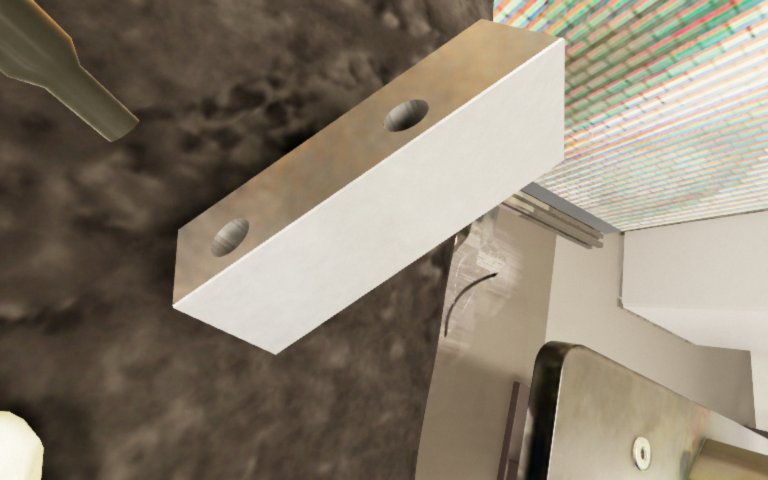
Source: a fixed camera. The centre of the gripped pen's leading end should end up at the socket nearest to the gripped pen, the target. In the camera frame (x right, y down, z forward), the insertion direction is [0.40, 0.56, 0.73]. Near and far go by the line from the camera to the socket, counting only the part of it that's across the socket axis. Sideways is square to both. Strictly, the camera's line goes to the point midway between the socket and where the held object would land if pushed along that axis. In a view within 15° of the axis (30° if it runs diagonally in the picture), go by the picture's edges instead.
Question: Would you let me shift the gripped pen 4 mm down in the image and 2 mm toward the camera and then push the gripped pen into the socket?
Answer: Not yet. Swing the gripped pen's tail end 3° down in the image, pivoting on its leading end. Then make that move, and slide it straight in.
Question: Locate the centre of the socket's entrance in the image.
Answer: [229, 236]
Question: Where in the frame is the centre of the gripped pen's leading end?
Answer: [124, 130]
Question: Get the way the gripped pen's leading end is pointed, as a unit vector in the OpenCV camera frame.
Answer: [0.35, 0.58, 0.73]
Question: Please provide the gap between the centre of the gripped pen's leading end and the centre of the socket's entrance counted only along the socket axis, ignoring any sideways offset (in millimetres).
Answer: 27 mm
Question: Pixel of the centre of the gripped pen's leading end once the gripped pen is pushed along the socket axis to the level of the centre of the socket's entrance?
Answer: [237, 222]
